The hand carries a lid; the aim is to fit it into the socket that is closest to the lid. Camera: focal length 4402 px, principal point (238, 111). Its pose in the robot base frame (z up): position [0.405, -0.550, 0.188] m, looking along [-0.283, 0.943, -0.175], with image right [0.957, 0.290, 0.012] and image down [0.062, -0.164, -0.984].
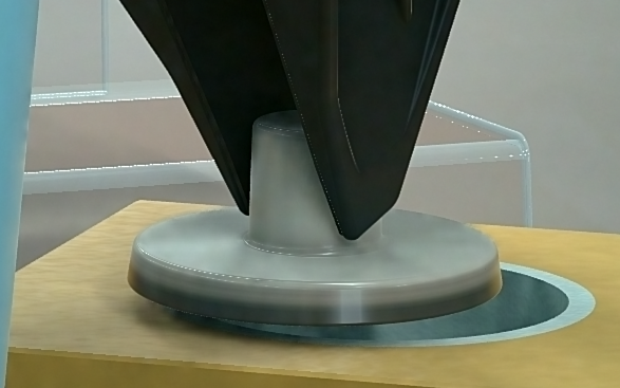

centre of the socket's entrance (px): (374, 296)
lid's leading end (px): (314, 281)
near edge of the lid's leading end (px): (312, 327)
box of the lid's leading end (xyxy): [127, 239, 502, 327]
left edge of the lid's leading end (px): (127, 278)
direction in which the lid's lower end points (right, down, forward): [-0.01, 0.98, 0.19]
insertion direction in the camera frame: [-0.01, 0.98, 0.17]
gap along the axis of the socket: 4.4 mm
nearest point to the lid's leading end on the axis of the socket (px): (375, 270)
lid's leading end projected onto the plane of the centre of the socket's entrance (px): (314, 307)
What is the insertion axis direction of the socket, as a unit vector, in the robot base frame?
[0.00, 0.00, -1.00]
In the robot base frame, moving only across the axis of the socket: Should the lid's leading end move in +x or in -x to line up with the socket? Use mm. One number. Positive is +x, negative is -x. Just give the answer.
7.2
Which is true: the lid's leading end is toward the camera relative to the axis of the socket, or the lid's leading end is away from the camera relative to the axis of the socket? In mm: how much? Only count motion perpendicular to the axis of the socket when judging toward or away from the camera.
toward, 9.5 mm
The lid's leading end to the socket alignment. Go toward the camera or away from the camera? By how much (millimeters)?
away, 9.5 mm
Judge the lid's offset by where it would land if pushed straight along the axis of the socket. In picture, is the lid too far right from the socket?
No
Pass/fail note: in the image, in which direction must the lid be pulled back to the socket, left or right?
Right
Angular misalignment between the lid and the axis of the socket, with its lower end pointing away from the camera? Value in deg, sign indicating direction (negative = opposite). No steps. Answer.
1.1
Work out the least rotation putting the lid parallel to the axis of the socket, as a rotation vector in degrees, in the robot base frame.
[-1, 0, 0]
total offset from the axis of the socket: 13.8 mm
